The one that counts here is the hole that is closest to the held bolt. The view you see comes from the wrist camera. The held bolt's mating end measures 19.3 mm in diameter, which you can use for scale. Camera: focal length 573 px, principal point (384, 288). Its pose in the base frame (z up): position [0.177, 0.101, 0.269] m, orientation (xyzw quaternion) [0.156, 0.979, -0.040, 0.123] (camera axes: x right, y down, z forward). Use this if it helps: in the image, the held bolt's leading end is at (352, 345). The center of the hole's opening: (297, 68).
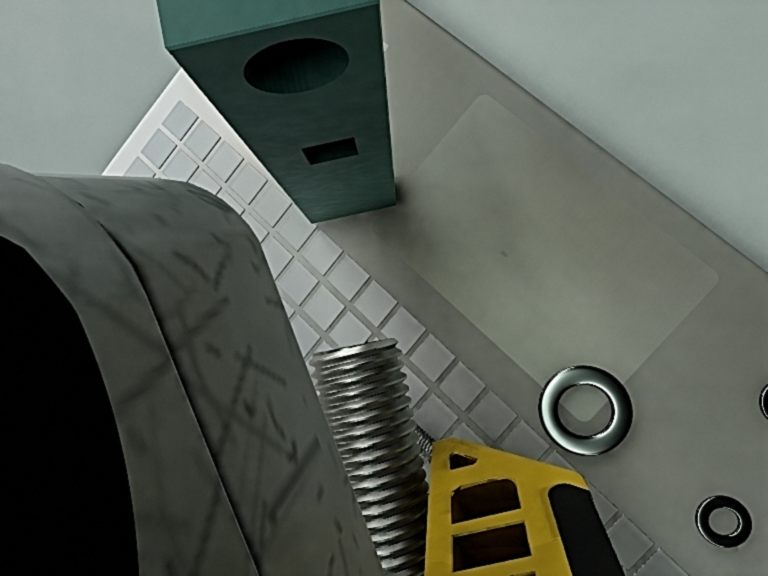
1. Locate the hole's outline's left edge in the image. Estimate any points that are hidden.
(244, 77)
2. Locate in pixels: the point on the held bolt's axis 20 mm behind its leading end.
(371, 442)
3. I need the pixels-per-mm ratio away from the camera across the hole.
2.4
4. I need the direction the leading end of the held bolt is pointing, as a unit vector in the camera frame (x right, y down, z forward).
[-0.19, -0.98, 0.08]
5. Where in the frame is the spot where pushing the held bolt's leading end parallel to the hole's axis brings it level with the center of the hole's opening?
(297, 74)
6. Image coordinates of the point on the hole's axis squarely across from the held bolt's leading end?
(354, 344)
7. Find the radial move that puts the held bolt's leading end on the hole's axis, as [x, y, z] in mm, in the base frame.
[-1.1, 0.1, 2.6]
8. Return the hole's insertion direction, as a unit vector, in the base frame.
[-0.10, -1.00, 0.00]
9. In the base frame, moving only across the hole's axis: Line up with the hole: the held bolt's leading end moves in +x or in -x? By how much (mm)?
1.1 mm -x
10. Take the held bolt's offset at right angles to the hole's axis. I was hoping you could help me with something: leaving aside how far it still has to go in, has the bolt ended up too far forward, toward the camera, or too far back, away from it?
back
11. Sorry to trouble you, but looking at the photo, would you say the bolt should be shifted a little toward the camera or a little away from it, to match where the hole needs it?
toward
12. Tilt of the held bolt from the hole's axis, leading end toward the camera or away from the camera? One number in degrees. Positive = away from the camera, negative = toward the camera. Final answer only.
-0.9
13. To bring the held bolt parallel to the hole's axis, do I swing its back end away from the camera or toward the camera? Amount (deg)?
0.9° toward
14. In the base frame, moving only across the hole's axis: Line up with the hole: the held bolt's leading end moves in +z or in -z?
+z
